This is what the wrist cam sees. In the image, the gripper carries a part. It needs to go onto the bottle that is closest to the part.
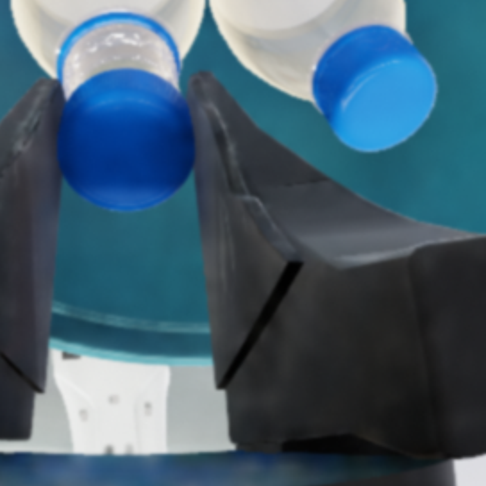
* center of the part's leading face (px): (126, 129)
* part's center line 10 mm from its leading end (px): (126, 150)
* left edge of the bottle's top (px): (69, 108)
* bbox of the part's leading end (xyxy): [59, 67, 192, 186]
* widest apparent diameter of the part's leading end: 133 px
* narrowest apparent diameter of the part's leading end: 117 px
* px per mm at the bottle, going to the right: 4.4
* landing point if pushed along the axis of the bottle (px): (124, 119)
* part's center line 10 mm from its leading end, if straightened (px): (130, 157)
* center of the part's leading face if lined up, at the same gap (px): (125, 110)
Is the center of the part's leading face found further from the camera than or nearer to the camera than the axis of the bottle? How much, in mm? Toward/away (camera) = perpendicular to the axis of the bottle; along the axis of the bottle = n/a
5 mm further
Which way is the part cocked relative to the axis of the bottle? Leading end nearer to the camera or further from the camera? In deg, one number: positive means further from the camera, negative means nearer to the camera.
11
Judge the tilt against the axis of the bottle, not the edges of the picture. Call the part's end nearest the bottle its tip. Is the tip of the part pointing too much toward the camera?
No
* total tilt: 12 deg
